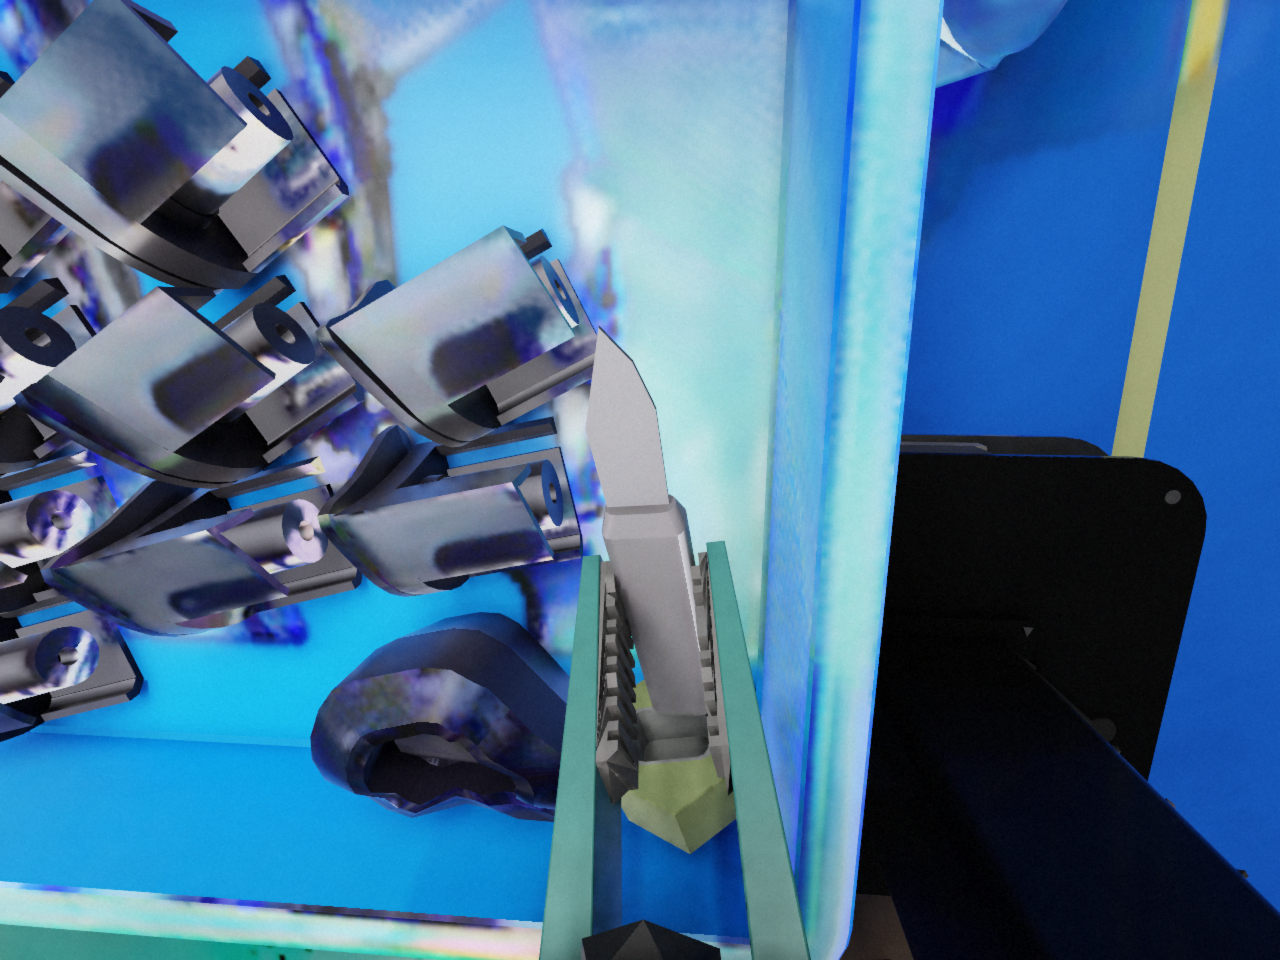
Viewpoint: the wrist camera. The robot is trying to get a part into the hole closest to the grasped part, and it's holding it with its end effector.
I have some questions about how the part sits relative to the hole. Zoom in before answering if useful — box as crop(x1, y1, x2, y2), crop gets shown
crop(570, 500, 890, 820)
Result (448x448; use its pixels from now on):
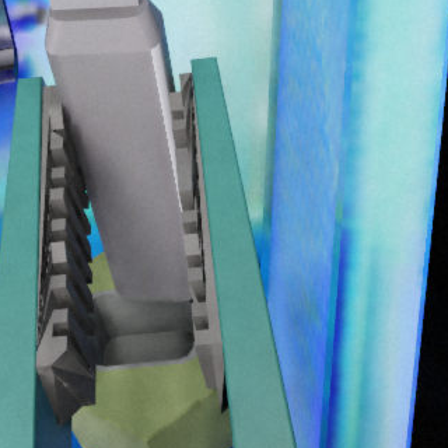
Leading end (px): (162, 283)
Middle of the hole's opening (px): (139, 325)
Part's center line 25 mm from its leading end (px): (145, 210)
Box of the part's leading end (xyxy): [124, 262, 200, 304]
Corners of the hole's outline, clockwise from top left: (85, 296), (188, 285), (196, 357), (87, 368)
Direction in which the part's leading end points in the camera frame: [0.17, 0.77, 0.62]
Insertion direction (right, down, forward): [0.17, 0.71, 0.69]
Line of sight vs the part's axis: 31°
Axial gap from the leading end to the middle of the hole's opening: 4.1 mm
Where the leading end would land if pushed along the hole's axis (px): (164, 292)
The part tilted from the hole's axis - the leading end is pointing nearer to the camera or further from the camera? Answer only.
Nearer
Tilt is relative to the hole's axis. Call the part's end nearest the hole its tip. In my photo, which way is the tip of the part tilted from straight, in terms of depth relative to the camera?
Toward the camera
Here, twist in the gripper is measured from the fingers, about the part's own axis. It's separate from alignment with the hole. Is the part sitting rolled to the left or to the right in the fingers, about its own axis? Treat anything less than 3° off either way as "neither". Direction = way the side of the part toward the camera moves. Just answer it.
Left
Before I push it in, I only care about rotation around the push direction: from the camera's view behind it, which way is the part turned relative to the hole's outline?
Clockwise
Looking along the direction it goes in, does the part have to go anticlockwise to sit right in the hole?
Yes
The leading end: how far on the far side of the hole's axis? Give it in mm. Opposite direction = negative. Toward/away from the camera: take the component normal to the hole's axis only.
5.1
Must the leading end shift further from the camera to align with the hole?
No
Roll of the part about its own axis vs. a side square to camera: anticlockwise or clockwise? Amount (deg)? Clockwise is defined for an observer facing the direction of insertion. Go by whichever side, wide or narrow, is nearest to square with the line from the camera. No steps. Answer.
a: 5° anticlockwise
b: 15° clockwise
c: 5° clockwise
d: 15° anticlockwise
b
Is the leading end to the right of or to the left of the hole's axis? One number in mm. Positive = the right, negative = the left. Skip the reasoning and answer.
6.9
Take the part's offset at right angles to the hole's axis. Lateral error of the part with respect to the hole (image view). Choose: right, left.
Right
